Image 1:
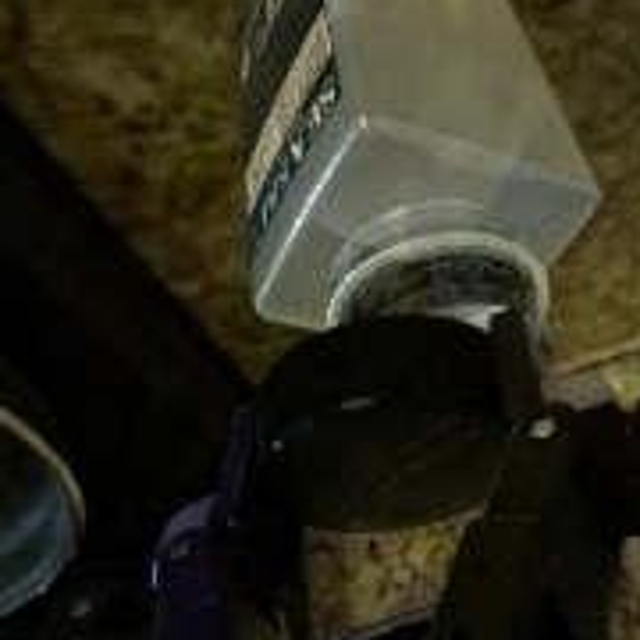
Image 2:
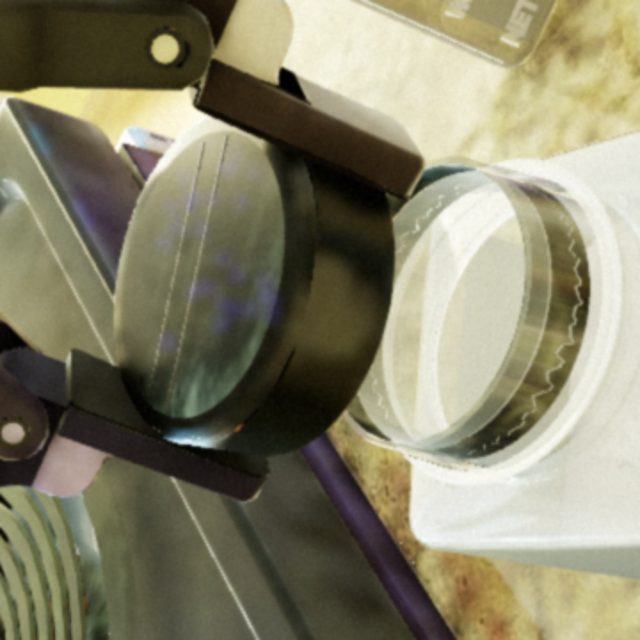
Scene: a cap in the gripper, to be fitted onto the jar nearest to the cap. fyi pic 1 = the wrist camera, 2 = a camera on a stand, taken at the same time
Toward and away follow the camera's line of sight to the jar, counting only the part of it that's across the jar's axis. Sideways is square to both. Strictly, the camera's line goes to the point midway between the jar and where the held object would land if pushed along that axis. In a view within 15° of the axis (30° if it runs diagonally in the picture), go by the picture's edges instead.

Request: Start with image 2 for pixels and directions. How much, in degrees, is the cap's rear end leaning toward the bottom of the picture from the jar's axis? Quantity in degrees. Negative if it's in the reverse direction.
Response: 1

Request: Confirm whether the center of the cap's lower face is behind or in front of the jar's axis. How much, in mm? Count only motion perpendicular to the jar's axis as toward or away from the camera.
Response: behind, 19.6 mm

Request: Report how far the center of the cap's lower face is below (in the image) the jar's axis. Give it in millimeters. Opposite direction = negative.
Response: 4.6

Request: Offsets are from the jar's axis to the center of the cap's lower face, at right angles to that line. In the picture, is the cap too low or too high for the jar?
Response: It's too low in the picture.
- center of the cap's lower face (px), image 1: (388, 393)
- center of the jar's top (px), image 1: (452, 367)
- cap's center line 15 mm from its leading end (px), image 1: (397, 456)
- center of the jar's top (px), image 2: (419, 305)
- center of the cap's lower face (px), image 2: (289, 298)
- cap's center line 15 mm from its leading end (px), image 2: (218, 281)
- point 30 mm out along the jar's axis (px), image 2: (279, 265)
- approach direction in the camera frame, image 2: [0.80, 0.06, 0.59]
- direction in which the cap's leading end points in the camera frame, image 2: [0.82, 0.05, 0.57]
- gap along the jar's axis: 11.7 mm
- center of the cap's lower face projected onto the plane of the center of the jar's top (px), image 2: (339, 311)
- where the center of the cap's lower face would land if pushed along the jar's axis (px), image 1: (380, 349)

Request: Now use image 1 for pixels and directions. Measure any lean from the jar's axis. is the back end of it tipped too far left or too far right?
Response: left
